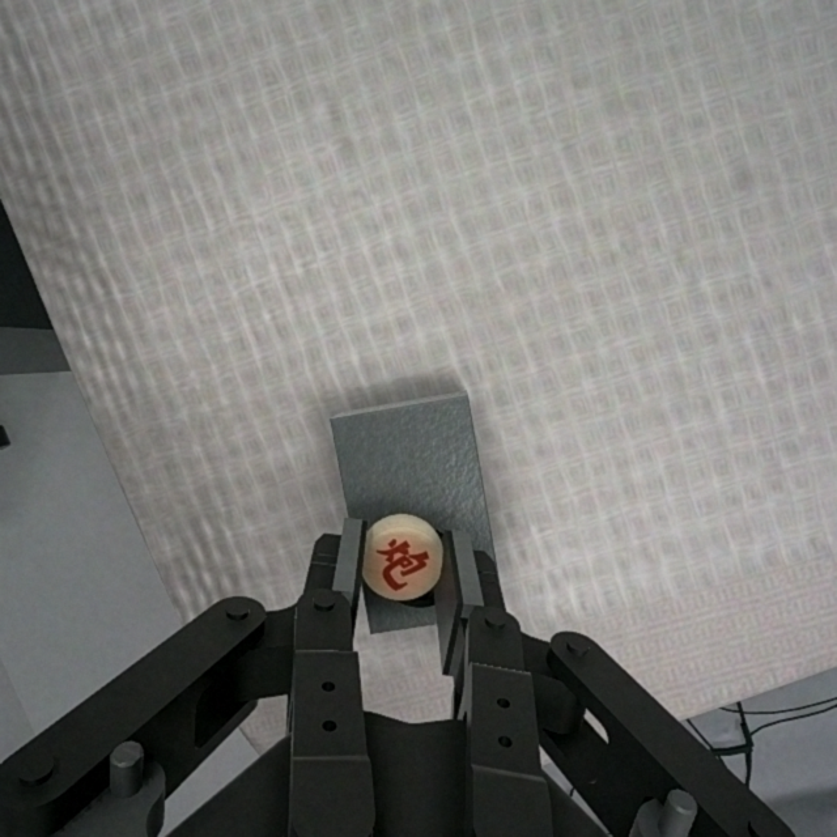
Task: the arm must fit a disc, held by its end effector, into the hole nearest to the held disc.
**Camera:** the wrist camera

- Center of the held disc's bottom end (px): (401, 548)
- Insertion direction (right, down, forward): [0.05, -0.10, 0.99]
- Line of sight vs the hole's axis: 18 deg
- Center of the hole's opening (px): (419, 567)
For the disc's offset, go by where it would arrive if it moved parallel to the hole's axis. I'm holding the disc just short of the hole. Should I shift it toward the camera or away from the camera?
I should shift it away from the camera.
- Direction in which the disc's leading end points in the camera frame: [-0.04, -0.30, 0.95]
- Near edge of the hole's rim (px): (427, 526)
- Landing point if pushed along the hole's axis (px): (402, 541)
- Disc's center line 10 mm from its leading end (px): (401, 565)
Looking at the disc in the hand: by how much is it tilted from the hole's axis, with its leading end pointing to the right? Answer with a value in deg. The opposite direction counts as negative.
-8
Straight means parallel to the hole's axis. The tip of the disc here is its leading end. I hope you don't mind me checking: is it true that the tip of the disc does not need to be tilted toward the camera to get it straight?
Yes
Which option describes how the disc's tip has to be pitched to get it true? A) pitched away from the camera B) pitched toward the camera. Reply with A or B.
A
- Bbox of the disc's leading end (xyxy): [361, 512, 440, 582]
